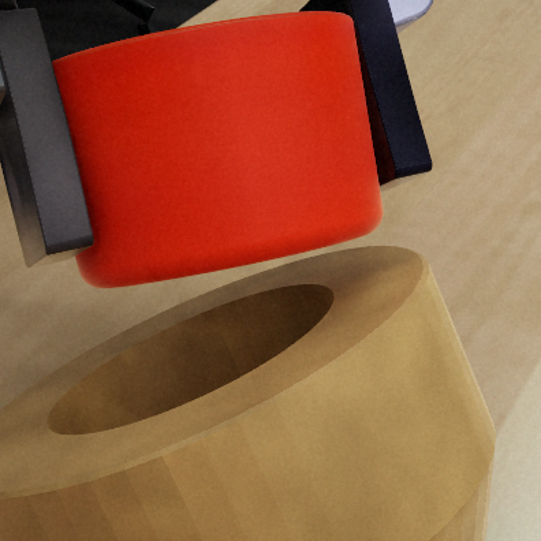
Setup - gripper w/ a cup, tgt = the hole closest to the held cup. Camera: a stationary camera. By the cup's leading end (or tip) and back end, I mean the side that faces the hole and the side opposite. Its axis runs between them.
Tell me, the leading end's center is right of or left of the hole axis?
right
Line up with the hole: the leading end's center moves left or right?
left
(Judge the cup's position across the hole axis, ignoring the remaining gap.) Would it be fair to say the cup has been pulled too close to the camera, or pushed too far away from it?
pulled
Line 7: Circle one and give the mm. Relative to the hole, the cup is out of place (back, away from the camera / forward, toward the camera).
Forward, toward the camera, 4.4 mm
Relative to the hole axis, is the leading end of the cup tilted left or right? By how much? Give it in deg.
left, 13°
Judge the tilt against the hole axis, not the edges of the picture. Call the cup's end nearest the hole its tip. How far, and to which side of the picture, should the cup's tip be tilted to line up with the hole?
13° to the right
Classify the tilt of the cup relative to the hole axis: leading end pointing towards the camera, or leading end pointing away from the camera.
towards
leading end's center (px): (237, 259)
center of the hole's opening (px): (191, 353)
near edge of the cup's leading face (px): (251, 265)
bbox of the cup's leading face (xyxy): [88, 229, 382, 291]
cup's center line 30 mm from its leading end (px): (200, 80)
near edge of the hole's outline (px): (204, 395)
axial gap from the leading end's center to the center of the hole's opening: 12.6 mm
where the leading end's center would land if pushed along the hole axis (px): (267, 326)
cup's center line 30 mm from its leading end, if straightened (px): (162, 91)
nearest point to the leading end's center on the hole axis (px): (161, 288)
